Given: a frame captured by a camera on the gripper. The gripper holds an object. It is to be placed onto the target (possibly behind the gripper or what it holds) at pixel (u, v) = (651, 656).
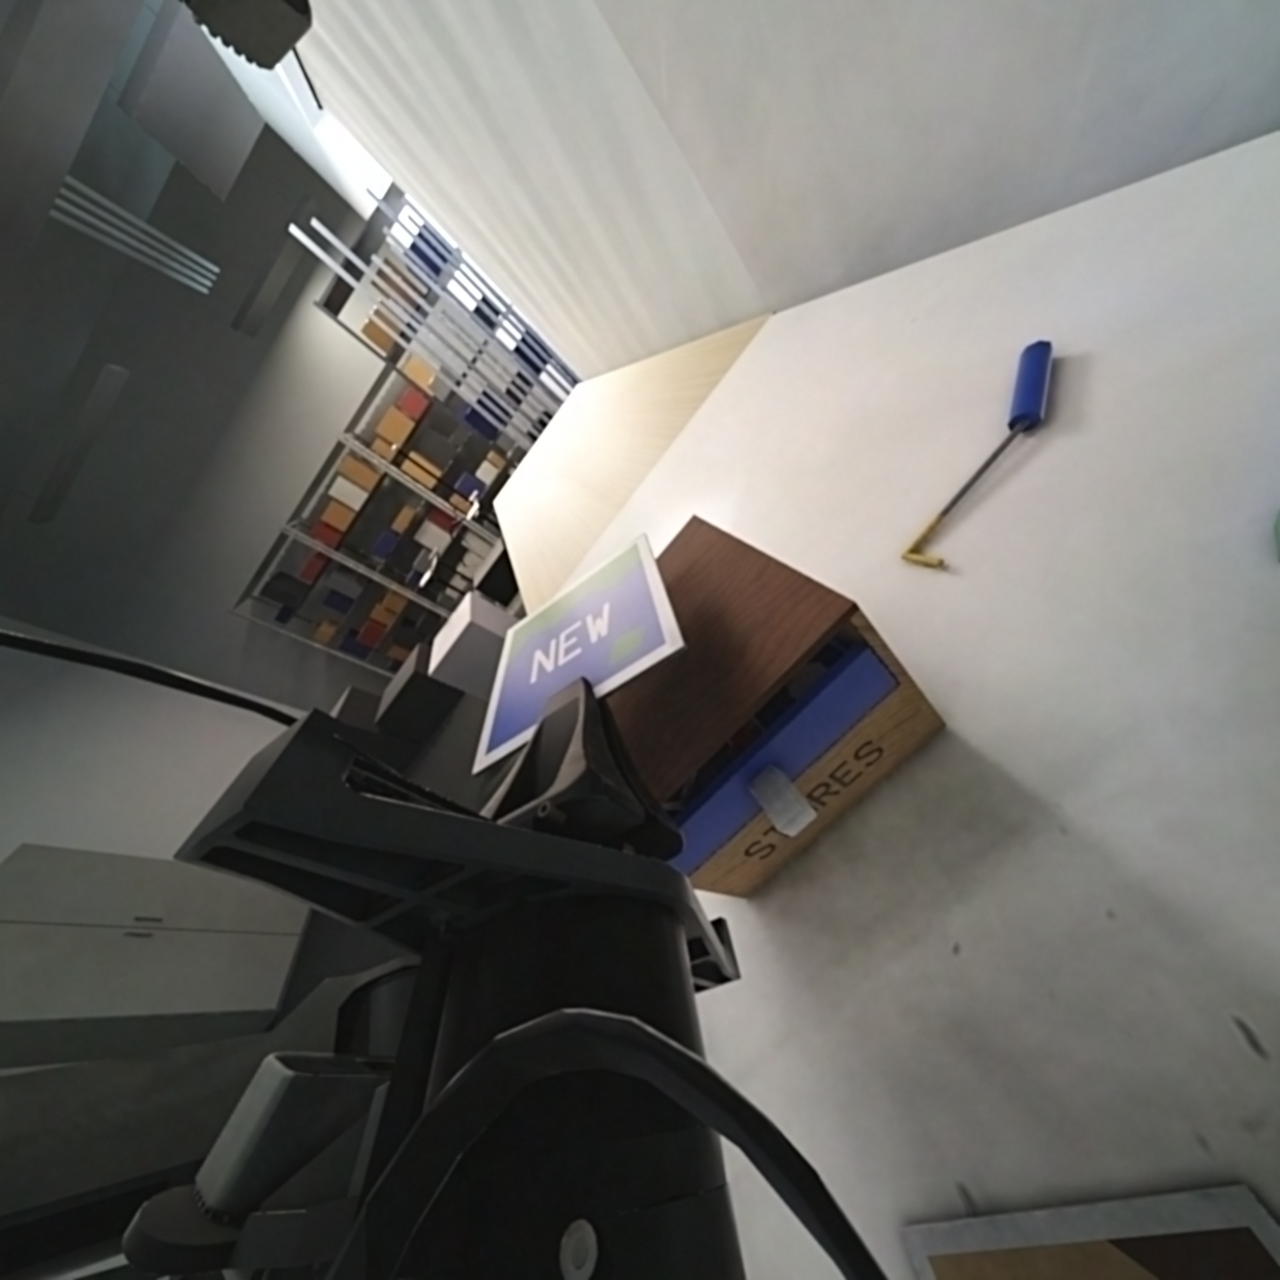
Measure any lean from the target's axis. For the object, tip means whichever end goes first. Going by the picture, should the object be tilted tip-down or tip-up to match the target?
tip-up
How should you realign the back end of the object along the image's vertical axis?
Tilt it down
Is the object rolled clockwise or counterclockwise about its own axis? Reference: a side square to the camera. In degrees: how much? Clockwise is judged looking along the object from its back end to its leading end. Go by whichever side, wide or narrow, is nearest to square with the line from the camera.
26° clockwise
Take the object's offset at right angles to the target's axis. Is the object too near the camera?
No
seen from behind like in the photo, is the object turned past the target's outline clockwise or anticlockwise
clockwise
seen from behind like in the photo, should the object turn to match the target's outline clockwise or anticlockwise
anticlockwise
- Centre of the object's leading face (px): [574, 638]
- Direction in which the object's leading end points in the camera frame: [0.57, 0.62, 0.55]
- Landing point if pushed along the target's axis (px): [632, 673]
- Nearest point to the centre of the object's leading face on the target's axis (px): [593, 619]
